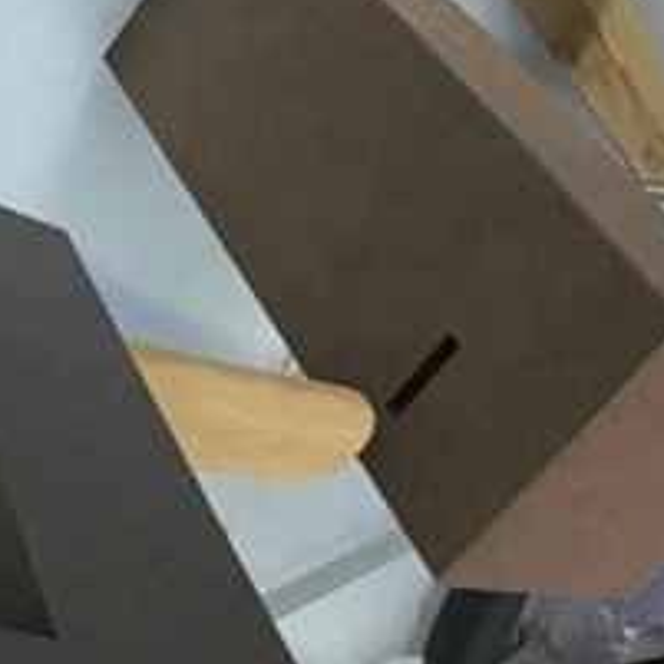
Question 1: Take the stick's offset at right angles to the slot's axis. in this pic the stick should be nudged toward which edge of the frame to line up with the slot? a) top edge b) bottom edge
a

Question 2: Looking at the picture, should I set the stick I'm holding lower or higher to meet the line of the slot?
higher

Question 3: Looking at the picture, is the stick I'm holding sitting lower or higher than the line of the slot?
lower

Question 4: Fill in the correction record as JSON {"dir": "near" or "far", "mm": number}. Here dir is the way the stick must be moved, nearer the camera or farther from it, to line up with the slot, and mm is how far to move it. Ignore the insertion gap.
{"dir": "far", "mm": 7.3}

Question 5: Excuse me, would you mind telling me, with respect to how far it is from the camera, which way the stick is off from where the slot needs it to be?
Too near the camera

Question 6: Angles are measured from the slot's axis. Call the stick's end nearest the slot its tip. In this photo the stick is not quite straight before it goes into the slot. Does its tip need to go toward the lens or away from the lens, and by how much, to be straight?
Toward the lens, 2°
